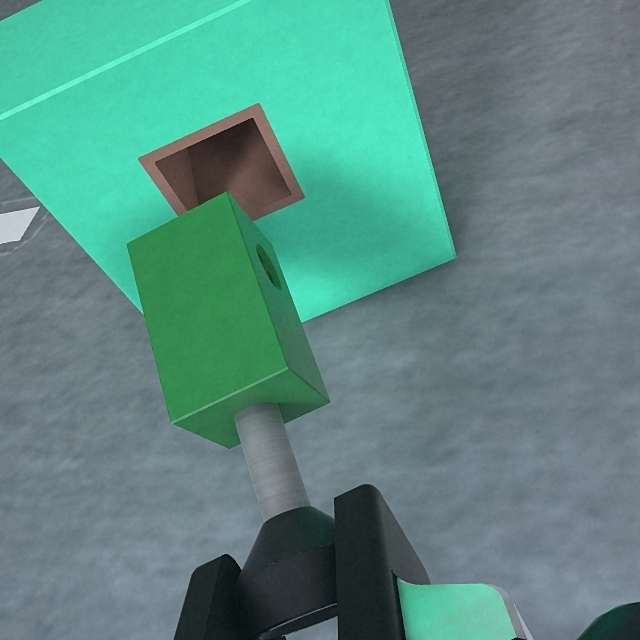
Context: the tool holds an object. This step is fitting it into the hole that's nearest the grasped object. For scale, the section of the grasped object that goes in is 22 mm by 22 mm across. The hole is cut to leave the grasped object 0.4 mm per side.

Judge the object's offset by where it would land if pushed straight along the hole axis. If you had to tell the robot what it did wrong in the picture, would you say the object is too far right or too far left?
I'd say it's too far left.
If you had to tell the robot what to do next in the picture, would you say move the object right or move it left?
I'd say move it right.
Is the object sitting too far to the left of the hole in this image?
Yes
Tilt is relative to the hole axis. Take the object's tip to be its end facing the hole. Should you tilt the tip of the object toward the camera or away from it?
away
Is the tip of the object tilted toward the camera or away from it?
toward
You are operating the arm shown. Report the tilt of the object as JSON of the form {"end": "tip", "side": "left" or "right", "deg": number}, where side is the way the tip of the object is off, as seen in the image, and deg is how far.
{"end": "tip", "side": "left", "deg": 4.9}
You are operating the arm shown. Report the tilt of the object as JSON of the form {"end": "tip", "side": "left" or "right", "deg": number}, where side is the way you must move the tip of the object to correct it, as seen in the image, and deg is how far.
{"end": "tip", "side": "right", "deg": 4.9}
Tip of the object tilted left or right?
Left
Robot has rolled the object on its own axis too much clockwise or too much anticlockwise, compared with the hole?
anticlockwise
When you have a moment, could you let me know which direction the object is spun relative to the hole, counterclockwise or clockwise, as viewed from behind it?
Counterclockwise
